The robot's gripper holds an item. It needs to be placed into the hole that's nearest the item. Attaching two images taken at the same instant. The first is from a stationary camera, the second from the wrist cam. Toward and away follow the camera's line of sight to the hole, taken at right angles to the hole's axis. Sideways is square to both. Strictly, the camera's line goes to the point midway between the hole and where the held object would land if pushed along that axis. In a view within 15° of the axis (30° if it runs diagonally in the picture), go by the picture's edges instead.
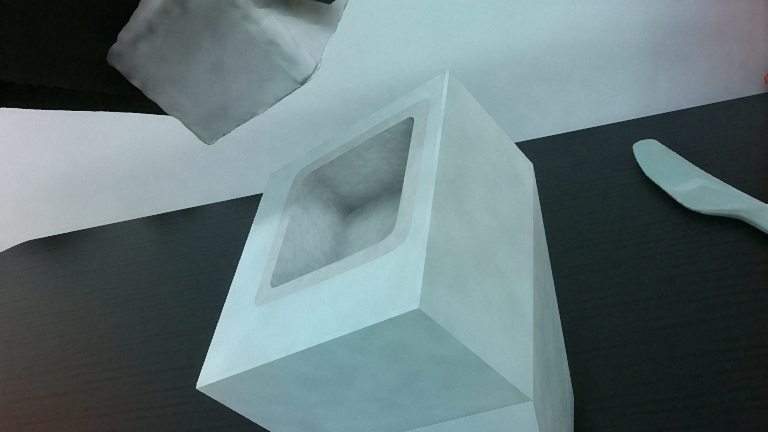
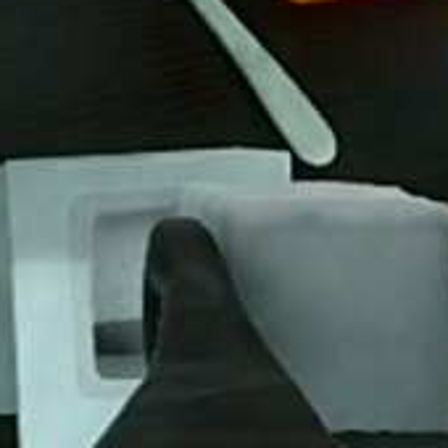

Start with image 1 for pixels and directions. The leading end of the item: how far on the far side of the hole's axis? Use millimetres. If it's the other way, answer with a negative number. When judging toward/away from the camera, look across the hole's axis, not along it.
-0.1
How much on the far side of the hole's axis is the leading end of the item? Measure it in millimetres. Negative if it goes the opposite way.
-0.1
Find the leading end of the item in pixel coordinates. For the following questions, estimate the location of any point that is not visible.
[287, 65]
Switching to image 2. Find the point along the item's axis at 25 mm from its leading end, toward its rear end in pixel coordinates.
[332, 310]
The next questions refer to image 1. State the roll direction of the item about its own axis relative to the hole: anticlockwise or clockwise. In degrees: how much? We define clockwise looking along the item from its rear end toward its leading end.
Clockwise, 3°
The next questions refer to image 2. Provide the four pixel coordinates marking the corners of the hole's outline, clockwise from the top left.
[85, 210], [256, 201], [268, 373], [95, 383]
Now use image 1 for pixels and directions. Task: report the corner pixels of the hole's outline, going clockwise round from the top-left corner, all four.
[302, 176], [415, 112], [394, 235], [266, 292]
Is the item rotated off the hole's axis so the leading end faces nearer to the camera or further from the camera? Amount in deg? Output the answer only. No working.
Nearer, 1°
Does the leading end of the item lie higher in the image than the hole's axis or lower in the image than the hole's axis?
Higher
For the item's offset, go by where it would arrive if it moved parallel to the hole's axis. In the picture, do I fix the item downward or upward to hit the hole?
Fix it downward in the picture.
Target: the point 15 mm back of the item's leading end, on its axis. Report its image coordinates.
[229, 11]
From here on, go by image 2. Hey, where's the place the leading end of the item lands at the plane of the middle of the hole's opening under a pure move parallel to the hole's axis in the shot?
[222, 249]
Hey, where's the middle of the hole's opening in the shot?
[176, 291]
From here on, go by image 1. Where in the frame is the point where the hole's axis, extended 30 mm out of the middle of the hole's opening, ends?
[240, 113]
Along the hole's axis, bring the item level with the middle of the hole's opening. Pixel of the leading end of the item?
[383, 156]
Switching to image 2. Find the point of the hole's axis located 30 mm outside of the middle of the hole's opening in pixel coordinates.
[215, 329]
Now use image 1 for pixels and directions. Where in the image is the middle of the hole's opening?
[342, 201]
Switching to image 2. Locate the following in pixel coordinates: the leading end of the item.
[271, 276]
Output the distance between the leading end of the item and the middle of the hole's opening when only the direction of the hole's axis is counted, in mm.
29.5 mm
